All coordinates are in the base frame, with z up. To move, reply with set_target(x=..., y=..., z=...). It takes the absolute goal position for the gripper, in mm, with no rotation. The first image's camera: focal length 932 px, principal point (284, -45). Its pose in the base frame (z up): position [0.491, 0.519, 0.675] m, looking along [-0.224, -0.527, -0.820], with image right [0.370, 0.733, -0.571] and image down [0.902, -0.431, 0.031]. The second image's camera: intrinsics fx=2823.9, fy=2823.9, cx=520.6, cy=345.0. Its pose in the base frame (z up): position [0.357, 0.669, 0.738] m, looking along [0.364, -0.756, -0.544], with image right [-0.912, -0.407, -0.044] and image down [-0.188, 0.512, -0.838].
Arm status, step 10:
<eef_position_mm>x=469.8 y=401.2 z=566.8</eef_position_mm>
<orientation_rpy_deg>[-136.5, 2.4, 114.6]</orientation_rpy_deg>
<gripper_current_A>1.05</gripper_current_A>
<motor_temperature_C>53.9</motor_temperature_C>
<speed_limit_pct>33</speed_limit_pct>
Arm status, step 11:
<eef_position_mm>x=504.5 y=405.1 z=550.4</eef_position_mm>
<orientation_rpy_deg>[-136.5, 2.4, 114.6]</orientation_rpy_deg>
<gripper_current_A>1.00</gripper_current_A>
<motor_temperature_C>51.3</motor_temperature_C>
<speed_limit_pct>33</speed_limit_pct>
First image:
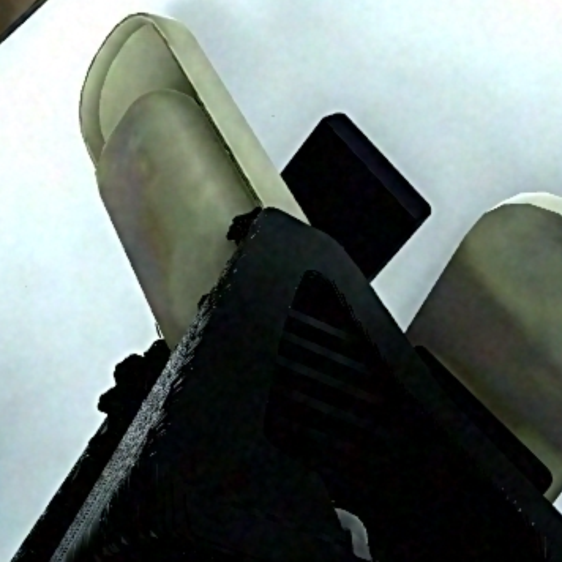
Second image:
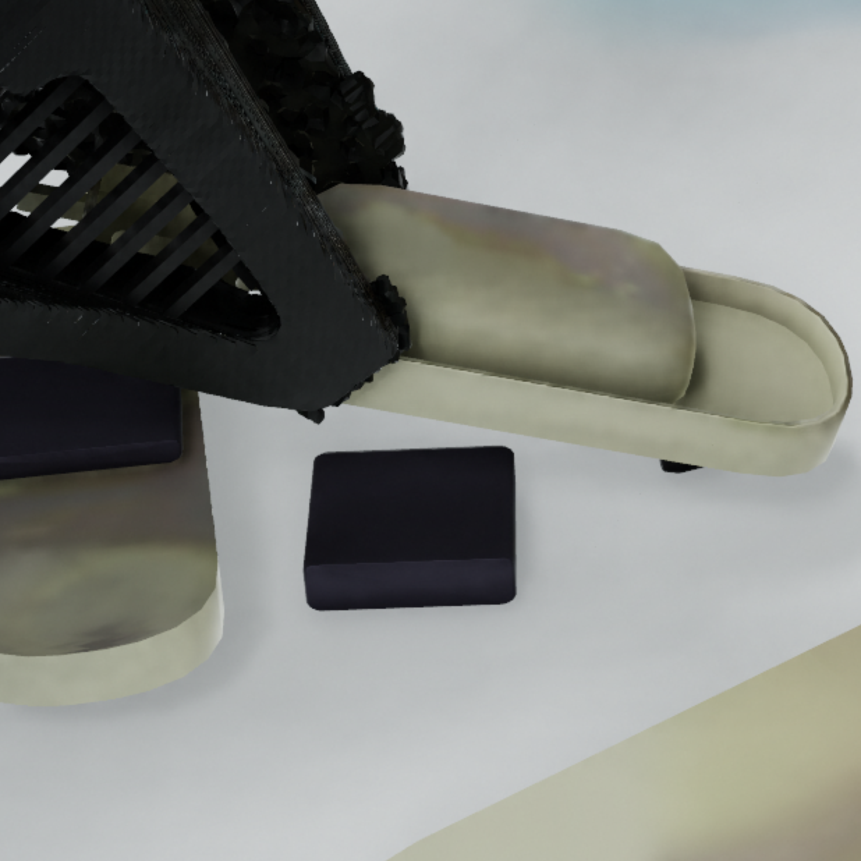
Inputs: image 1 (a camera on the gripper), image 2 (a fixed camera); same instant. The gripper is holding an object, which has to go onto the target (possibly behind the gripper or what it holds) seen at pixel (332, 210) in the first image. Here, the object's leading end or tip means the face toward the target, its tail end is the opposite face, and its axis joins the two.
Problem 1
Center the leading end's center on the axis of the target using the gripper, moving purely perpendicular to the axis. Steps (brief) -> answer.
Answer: Now at x=504.5 y=405.1 z=550.4
Move by x=-0.1 y=8.0 z=0.0
x: 504.5 - 0.1 = 504.4
y: 405.1 + 8.0 = 413.1
z: 550.4 + 0.0 = 550.4
Answer: set_target(x=504.4, y=413.1, z=550.4)

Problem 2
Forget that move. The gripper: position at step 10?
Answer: x=469.8 y=401.2 z=566.8

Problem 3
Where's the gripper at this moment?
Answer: x=504.5 y=405.1 z=550.4
